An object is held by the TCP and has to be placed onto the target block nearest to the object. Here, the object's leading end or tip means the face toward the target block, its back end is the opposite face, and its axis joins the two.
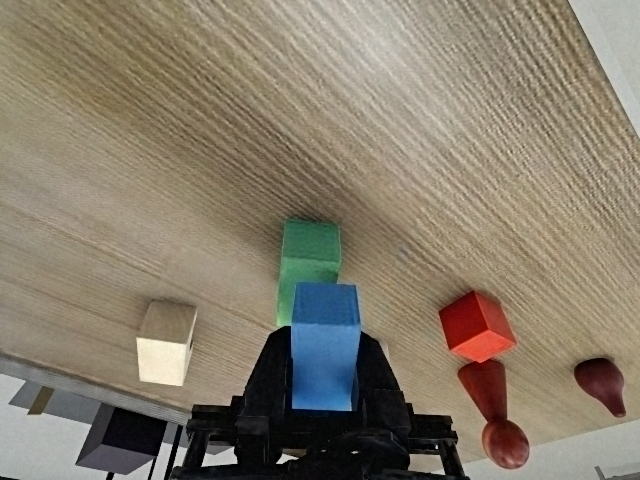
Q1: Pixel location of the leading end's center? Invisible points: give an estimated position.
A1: (322, 329)
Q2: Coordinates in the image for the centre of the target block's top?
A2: (305, 298)
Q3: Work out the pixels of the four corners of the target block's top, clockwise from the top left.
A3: (281, 258), (342, 264), (324, 330), (273, 326)
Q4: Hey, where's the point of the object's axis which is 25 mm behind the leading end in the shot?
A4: (322, 369)
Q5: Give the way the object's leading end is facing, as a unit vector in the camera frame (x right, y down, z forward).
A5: [0.01, -0.48, 0.88]
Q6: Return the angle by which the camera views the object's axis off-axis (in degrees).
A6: 42°
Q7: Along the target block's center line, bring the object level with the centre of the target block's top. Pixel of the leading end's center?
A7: (322, 303)
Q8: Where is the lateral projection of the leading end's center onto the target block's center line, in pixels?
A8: (304, 325)
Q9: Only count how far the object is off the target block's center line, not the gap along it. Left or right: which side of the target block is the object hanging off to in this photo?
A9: right
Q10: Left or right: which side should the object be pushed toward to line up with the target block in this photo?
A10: left
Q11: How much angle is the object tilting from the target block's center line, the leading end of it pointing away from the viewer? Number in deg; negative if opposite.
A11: +15
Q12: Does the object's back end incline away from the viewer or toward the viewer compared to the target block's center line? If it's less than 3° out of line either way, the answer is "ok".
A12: Toward
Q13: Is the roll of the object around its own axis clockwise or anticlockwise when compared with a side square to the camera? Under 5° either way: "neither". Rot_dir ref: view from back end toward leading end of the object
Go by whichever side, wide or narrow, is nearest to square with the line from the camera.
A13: neither
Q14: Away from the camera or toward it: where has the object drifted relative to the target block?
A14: Away from it
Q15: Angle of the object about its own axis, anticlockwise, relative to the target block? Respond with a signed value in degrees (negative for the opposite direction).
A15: +5
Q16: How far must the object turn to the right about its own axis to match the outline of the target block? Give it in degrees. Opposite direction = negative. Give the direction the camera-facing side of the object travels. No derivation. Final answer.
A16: +5
